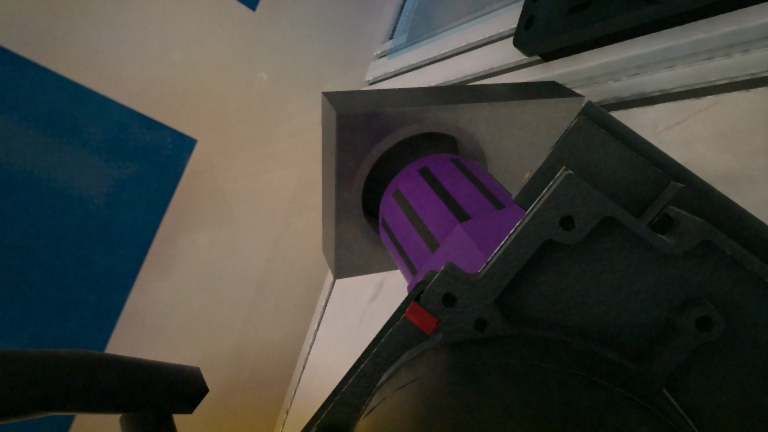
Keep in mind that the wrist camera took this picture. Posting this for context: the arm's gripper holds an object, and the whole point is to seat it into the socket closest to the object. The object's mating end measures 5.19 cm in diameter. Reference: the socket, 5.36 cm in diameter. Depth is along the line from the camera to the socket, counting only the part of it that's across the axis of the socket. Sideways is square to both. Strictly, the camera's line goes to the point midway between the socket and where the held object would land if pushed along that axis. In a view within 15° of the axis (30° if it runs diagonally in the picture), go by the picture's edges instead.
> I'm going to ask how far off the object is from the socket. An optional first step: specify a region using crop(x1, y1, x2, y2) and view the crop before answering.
crop(310, 90, 530, 310)
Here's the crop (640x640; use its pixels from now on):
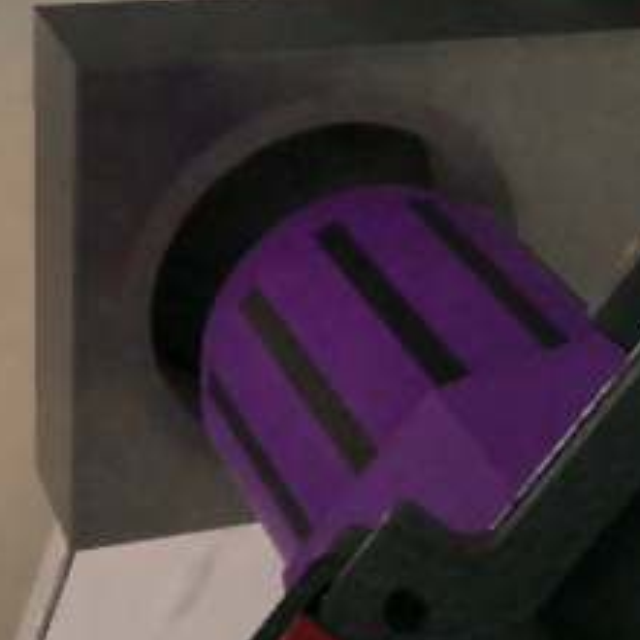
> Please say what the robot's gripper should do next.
Tilt the object's tail end 3.6° towards the camera, pivoting on its leading end. Shift the object 4 mm towards the camera. Then push it straight in.
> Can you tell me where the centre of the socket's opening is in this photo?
(325, 294)
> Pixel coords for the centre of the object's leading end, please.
(349, 326)
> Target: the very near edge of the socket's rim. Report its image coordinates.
(225, 172)
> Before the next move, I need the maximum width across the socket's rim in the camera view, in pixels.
367 px
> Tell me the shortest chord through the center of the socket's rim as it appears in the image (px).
293 px
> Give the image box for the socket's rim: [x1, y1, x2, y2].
[149, 123, 489, 448]
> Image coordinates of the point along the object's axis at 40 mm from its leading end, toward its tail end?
(480, 491)
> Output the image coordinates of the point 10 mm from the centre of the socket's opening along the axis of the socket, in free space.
(352, 327)
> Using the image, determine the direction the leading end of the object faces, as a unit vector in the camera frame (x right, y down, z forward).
[-0.35, -0.54, 0.77]
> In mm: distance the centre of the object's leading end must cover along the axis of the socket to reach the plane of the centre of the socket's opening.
4 mm
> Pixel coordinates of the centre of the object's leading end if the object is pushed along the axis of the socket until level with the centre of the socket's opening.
(339, 313)
